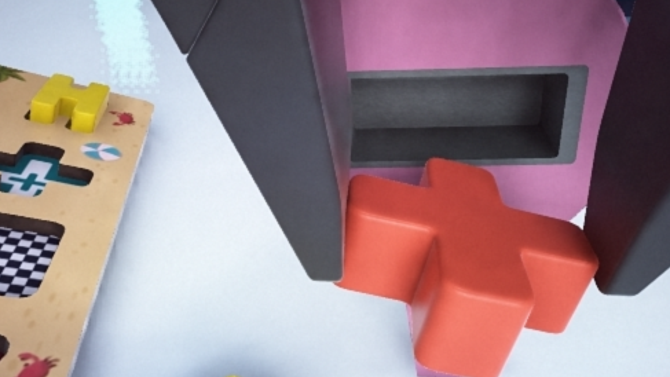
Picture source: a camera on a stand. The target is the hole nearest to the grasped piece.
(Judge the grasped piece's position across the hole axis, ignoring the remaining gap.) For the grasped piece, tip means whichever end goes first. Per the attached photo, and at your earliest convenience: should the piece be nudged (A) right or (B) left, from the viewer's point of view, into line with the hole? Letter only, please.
A

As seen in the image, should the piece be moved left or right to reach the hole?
Right

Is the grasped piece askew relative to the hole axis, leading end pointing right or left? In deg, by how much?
0 degrees

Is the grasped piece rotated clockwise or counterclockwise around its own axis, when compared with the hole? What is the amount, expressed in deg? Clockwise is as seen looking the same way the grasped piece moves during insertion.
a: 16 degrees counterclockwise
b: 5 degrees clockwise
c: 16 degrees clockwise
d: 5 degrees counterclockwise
c

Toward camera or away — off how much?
7.7 mm away from the camera.

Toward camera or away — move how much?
7.7 mm toward the camera.

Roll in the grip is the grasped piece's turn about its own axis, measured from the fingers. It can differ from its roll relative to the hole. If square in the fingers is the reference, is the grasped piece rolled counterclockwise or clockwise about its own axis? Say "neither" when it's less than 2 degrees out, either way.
clockwise

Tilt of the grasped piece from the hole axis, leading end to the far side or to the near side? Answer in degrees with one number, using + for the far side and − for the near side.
1
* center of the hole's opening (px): [454, 119]
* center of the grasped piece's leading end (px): [448, 194]
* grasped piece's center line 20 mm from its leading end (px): [461, 269]
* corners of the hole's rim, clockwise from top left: [344, 78], [569, 73], [558, 157], [349, 162]
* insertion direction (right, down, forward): [0.03, -0.48, 0.88]
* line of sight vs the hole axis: 24 degrees
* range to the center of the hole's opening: 10.0 cm
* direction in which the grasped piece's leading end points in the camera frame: [0.04, -0.47, 0.88]
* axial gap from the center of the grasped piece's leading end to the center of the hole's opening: 10.7 mm
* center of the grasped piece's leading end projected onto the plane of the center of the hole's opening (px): [442, 163]
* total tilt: 1 degree
